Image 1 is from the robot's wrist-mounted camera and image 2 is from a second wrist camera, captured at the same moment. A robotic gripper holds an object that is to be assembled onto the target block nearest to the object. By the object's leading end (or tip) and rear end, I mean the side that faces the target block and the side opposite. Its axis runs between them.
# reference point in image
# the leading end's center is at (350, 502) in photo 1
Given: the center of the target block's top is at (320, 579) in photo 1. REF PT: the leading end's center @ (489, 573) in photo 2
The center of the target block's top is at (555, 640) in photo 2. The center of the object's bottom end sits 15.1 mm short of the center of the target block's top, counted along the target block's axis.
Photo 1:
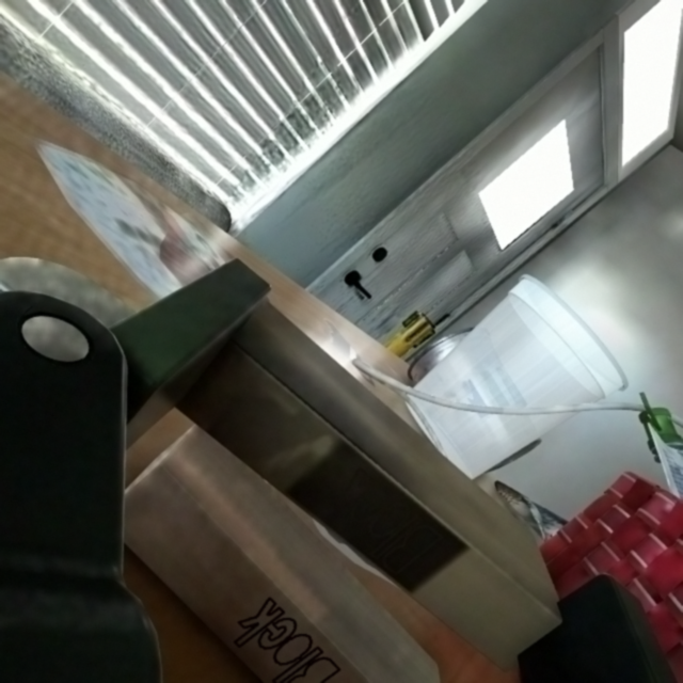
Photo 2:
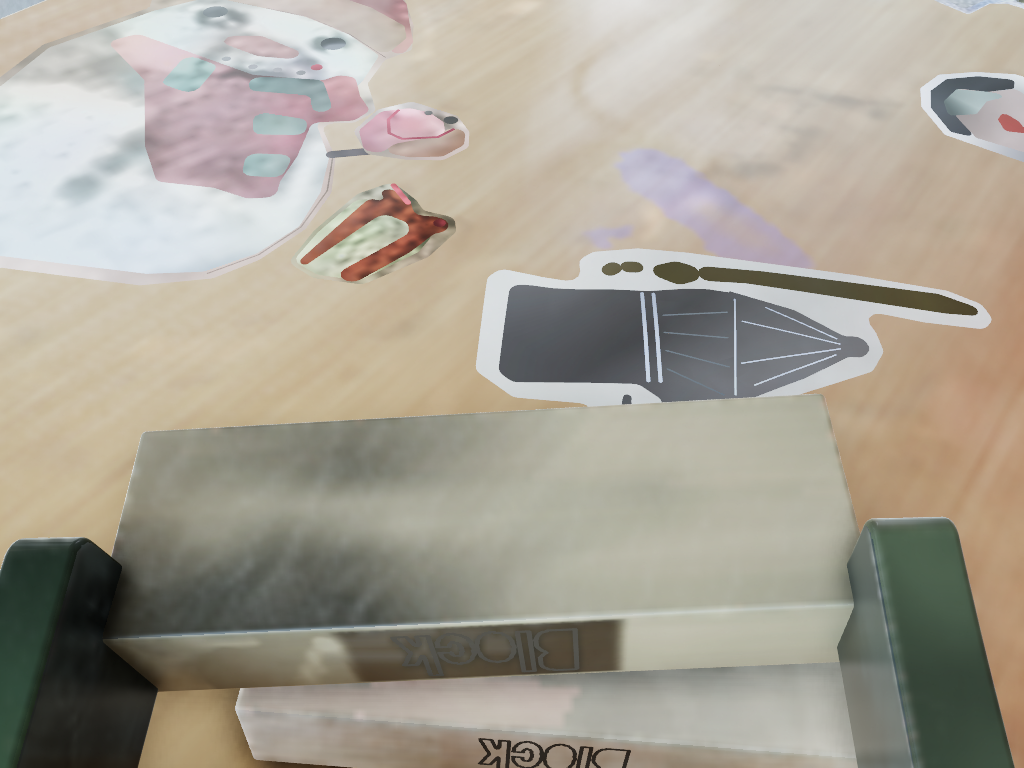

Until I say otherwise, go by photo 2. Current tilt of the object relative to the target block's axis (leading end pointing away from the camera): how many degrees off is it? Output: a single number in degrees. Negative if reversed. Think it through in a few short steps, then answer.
Leading end at (489, 573)
10 mm back along its center line: (481, 531)
If it were straight, that would be at (491, 521)
The difference has a component of 9.3 px closer to the camera
At about 7.86 px/mm, that's 9.3 / 7.86 = 1.2 mm
Its rear end leans asin(1.2 / 10) = 7° that way, so its leading end points farther from the camera
Answer: 7
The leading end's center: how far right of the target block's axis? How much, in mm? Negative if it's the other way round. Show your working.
Leading end at (489, 573), target block at (555, 640)
Gap along the axis ≈ 15.1 mm
Pushed straight on, it lands at (487, 639)
Its miss has a component of 68.1 px left
Scale that way ≈ 8.04 px/mm
Offset = 68.1 / 8.04 = 8.5 mm
Answer: -8.5
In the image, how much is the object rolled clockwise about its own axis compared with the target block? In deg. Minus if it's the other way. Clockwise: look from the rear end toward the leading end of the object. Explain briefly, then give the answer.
Across its leading end, its midline runs from (165, 589) to (824, 557)
Matched to the target block, that would run from (172, 564) to (828, 583)
So it's rolled about 5° counterclockwise
Answer: -5
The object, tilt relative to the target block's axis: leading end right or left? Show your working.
Leading end at (489, 573)
10 mm back along its center line: (481, 531)
If it were straight, that would be at (491, 521)
The difference has a component of 9.1 px left
At about 9.47 px/mm, that's 9.1 / 9.47 = 1.0 mm
Its rear end leans asin(1.0 / 10) = 6° that way, so its leading end points right
Answer: right
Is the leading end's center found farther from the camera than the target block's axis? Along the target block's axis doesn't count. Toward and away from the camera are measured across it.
no
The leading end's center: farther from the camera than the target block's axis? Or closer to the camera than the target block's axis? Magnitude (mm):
0.7 mm closer
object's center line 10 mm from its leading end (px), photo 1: (388, 468)
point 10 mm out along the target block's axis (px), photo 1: (360, 548)
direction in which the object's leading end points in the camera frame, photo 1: [-0.67, 0.69, 0.28]
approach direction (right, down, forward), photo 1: [-0.75, 0.64, 0.16]
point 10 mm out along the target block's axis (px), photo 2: (561, 598)
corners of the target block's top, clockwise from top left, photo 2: (279, 533), (843, 577), (878, 764), (229, 712)
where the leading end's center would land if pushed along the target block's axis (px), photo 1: (290, 549)
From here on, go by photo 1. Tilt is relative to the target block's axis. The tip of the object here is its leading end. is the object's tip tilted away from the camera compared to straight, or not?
yes
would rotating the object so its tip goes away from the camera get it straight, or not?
no
